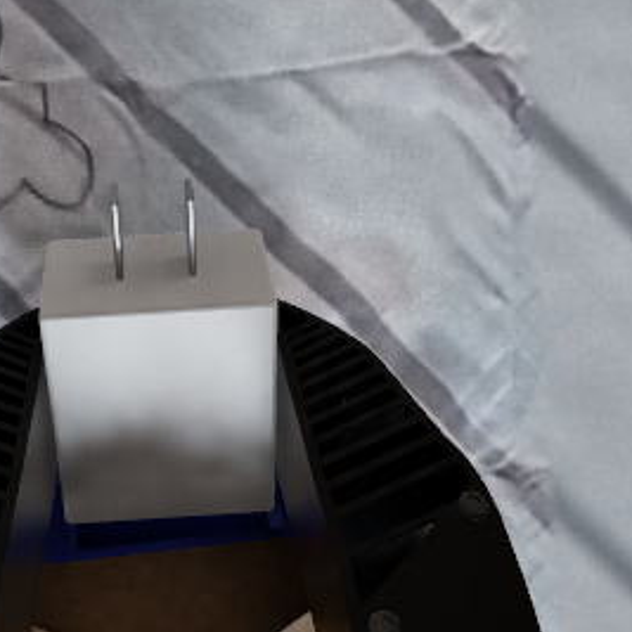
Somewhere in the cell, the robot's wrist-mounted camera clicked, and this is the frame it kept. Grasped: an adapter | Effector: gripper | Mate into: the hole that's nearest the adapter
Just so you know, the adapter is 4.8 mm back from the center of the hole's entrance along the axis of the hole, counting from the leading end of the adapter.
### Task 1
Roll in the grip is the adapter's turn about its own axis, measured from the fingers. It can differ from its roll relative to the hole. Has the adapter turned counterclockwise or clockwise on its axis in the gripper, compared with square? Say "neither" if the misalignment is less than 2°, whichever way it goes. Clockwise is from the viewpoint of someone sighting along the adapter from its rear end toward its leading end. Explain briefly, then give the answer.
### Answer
Across its leading end, its midline runs from (68, 479) to (267, 467)
Square in the fingers, that would run from (68, 478) to (267, 468)
So it's rolled about 1° counterclockwise
Answer: neither
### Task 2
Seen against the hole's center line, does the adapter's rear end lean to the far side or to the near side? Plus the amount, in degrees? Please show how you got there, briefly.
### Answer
If it were straight, the adapter would be seen about 50° from end-on
It's seen about 41° from end-on
Its rear end leans 50 - 41 = 9° to the near side, so its leading end points to the far side
Answer: near side, 9°
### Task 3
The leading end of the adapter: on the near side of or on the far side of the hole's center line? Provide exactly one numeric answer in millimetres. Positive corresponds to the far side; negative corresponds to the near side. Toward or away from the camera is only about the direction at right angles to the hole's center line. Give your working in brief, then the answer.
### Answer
Leading end at (168, 473), hole at (172, 495)
Gap along the axis ≈ 4.8 mm
Pushed straight in, it lands at (169, 495)
Its miss has a component of 0.6 px to the far side
Scale that way ≈ 3.9 px/mm
Offset = 0.6 / 3.9 = 0.2 mm
Answer: 0.2
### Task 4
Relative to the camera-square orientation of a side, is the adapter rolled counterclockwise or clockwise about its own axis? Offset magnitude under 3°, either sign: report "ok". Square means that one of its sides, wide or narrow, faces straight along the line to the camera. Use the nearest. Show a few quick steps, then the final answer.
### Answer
Across its leading end, its midline runs from (68, 479) to (267, 467)
Square to the camera, that would run from (68, 480) to (267, 467)
So it's rolled about 0°
Answer: ok
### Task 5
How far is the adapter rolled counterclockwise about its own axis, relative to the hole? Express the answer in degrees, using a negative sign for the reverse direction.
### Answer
-3
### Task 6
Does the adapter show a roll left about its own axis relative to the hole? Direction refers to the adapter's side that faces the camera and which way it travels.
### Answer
yes
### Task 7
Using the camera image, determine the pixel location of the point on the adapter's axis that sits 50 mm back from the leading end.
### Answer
(155, 253)
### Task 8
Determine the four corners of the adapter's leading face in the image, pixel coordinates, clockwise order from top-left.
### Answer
(71, 437), (259, 425), (275, 514), (65, 527)
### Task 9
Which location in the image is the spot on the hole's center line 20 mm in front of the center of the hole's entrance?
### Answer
(166, 404)
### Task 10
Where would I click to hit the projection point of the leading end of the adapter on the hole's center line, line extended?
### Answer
(170, 474)
